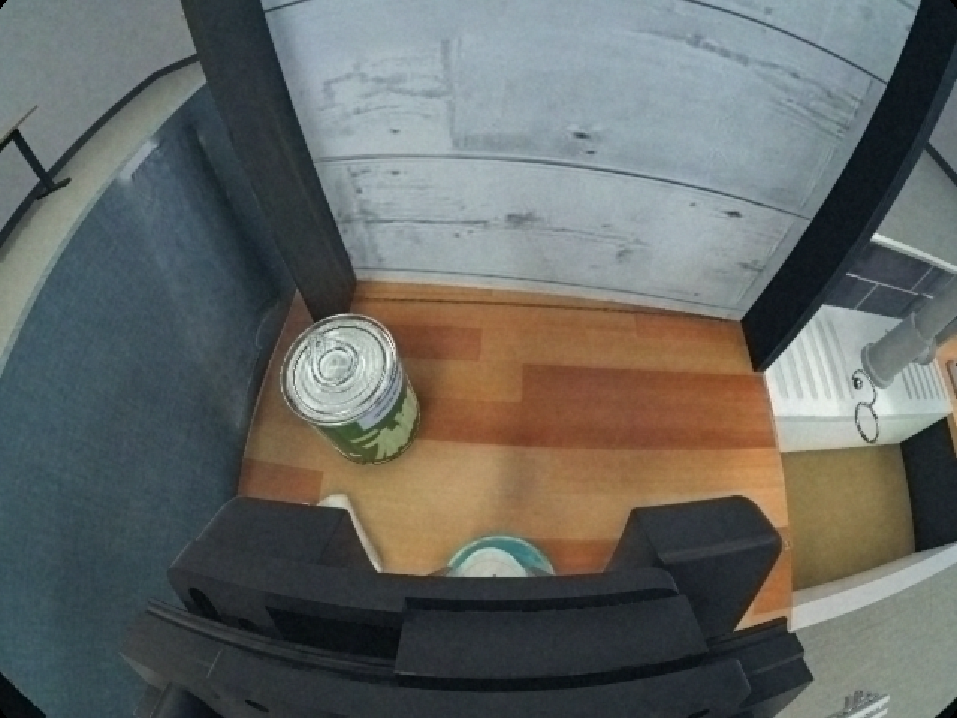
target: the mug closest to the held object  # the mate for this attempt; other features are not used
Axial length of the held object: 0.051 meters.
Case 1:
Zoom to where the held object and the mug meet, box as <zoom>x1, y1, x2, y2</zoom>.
<zoom>400, 470, 630, 700</zoom>
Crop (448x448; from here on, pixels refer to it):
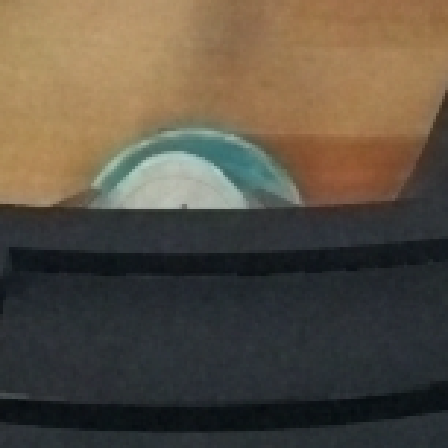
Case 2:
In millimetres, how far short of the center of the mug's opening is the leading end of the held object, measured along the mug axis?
Unclear from nearly end-on: probably 0 to 12 mm. A look from the side would help.
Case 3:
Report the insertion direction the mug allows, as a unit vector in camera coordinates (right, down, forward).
[0.04, 0.49, 0.87]
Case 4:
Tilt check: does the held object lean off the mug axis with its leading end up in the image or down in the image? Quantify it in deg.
Hard to tell from this view: somewhere between 69° up and 17° down. A closer look or another angle would help.
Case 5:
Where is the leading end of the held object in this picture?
(175, 208)
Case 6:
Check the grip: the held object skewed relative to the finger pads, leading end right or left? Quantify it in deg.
Hard to tell from this view: somewhere between 54° left and 26° right. A closer look or another angle would help.
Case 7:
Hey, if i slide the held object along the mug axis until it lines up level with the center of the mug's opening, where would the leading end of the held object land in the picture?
(175, 207)
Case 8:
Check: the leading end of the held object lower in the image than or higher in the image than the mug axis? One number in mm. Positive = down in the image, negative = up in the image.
-8.3
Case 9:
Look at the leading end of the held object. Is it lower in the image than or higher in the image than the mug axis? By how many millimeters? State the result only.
8.3 mm higher
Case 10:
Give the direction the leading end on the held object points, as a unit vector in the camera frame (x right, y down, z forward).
[0.03, 0.41, 0.91]
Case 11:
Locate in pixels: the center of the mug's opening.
(192, 238)
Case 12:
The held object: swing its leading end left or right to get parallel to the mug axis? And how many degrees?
Hard to tell from this view: somewhere between 17° left and 63° right. I'd look again from closer, or from another side.
